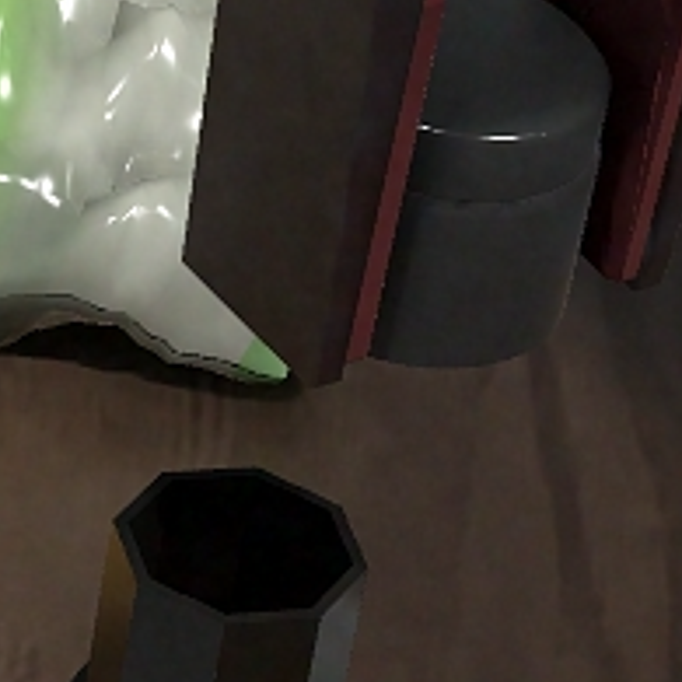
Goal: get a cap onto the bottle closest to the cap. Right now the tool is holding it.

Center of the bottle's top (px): (240, 543)
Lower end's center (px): (410, 272)
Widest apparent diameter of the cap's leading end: 317 px
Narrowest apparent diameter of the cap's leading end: 179 px
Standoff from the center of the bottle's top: 0.0302 m
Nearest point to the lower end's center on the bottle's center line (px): (284, 302)
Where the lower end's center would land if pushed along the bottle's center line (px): (363, 511)
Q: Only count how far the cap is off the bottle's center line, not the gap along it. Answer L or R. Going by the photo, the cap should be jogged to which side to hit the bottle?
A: L
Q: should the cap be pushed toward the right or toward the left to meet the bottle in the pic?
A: toward the left
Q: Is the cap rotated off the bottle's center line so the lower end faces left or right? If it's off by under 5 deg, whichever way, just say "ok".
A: ok
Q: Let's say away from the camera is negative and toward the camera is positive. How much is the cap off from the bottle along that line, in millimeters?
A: -8.9 mm
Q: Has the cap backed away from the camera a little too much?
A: Yes
